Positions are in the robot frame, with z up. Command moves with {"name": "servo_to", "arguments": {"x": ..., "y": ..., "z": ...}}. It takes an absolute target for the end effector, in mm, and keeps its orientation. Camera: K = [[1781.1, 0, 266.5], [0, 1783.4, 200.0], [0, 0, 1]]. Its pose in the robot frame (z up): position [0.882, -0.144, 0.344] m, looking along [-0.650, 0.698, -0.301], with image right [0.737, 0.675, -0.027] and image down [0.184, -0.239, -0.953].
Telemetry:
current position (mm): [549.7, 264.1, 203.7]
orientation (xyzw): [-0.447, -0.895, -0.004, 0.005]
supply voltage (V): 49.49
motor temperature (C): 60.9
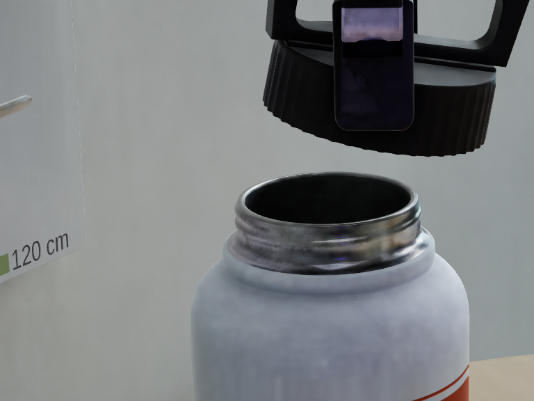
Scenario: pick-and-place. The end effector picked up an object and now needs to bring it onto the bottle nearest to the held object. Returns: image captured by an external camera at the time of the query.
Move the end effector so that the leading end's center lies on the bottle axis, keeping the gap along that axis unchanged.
{"name": "servo_to", "arguments": {"x": 529.6, "y": 265.1, "z": 203.7}}
